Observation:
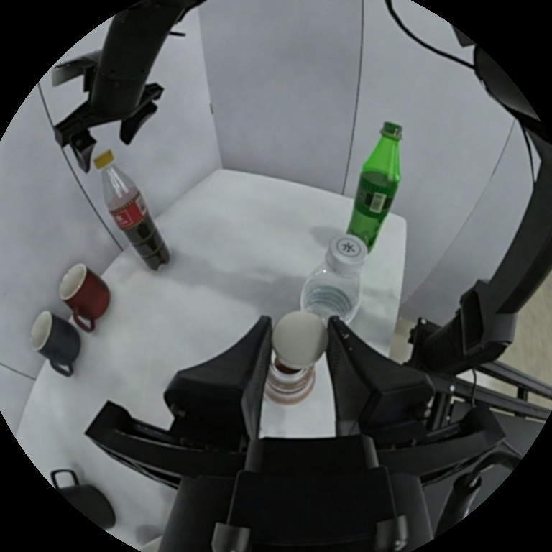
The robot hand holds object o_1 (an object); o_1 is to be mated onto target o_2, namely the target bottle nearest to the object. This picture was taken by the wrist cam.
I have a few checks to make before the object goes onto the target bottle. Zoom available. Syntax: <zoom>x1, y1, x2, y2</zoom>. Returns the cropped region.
<zoom>240, 290, 350, 400</zoom>
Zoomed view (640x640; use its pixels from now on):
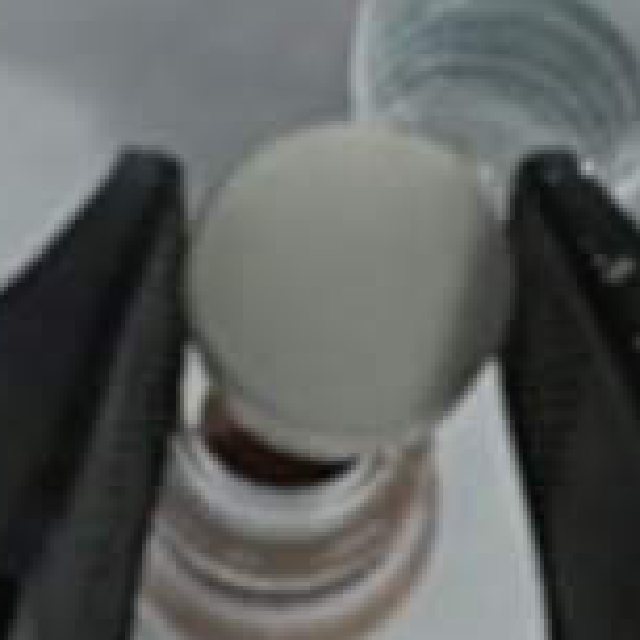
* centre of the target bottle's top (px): (289, 394)
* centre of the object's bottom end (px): (343, 310)
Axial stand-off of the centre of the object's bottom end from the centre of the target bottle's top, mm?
Hard to tell from nearly end-on: about 0 to 4 mm. A look from the side would help.
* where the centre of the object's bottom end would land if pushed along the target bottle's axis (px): (341, 316)
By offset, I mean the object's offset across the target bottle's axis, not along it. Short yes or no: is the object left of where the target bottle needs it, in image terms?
No
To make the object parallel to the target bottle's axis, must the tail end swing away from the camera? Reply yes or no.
yes
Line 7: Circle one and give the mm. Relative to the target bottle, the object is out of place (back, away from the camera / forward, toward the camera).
Back, away from the camera, 9 mm
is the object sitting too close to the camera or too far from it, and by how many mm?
too far from the camera, 9 mm
